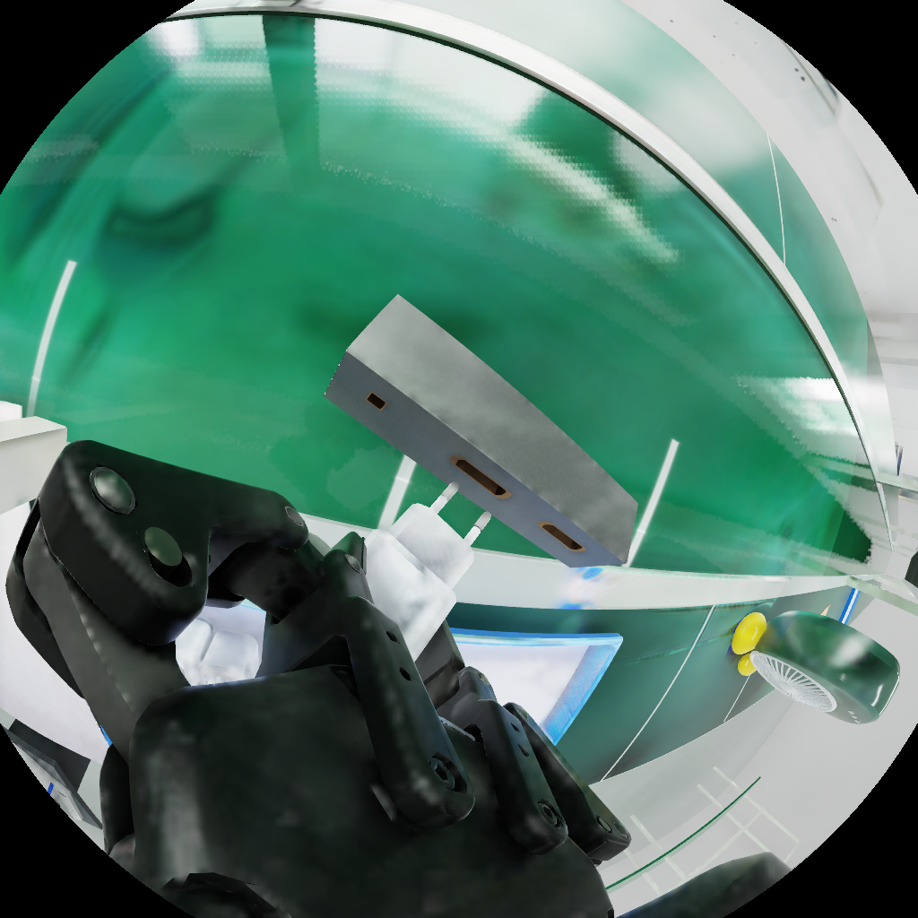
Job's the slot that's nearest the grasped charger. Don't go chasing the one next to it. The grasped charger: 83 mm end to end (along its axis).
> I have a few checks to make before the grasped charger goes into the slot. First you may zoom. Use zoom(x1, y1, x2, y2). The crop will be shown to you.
zoom(330, 400, 650, 720)
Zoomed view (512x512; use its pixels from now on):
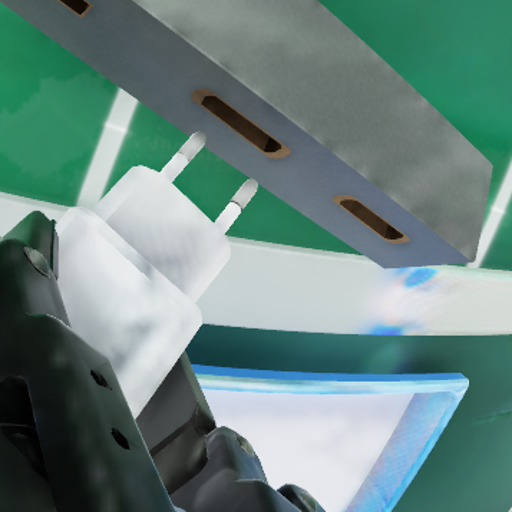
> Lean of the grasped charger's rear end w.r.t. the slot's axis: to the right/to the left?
Left
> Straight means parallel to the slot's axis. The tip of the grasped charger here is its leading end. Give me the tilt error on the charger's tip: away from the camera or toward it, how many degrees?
Away from the camera, 6°
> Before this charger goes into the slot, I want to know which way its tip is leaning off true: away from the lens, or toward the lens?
Away from the lens
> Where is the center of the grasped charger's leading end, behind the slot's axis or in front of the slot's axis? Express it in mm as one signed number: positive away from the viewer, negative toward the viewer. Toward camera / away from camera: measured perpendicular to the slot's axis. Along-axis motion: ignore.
0
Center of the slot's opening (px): (241, 125)
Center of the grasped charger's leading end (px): (229, 157)
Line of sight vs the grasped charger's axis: 61 deg
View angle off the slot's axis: 62 deg
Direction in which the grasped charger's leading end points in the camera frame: [0.57, -0.62, 0.53]
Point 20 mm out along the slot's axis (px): (213, 188)
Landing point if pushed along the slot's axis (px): (243, 125)
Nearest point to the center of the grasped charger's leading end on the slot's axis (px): (227, 156)
